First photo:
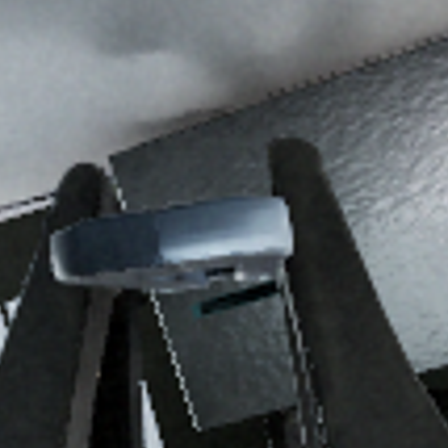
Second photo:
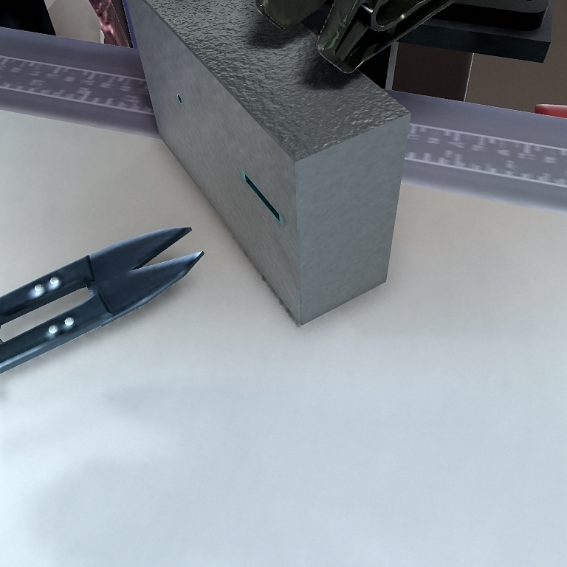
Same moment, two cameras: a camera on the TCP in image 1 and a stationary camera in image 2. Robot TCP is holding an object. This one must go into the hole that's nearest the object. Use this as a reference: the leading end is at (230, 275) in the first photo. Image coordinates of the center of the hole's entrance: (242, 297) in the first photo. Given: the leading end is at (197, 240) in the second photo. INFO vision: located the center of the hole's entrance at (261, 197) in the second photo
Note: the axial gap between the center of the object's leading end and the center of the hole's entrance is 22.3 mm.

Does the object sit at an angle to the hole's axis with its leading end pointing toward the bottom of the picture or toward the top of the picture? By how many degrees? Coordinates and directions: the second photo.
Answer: 2° up
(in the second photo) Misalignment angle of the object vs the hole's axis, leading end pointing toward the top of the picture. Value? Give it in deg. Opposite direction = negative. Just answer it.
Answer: +2
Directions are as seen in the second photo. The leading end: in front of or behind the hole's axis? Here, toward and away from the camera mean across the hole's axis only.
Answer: Behind
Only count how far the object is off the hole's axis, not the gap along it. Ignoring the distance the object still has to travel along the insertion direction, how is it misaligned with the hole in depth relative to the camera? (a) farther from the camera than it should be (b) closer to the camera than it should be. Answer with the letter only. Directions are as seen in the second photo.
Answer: a
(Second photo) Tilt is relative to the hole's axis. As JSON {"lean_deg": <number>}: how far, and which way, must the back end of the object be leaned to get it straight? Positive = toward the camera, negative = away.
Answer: {"lean_deg": 10}
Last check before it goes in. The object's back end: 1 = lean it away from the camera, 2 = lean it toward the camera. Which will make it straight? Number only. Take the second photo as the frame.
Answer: 2
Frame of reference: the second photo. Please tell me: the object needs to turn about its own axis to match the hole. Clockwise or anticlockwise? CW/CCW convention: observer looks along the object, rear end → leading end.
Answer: Anticlockwise
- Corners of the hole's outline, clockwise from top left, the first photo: (198, 303), (282, 278), (286, 291), (202, 315)
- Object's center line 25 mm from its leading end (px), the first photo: (224, 271)
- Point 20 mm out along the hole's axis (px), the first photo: (234, 313)
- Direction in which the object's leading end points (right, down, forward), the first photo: [0.15, 0.10, 0.98]
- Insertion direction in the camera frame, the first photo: [0.20, -0.07, 0.98]
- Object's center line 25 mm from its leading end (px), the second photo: (123, 276)
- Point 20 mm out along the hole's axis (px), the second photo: (203, 222)
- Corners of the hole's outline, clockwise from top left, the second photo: (244, 173), (279, 214), (279, 221), (245, 180)
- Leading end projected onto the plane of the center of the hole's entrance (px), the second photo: (260, 212)
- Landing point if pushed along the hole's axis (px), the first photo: (239, 262)
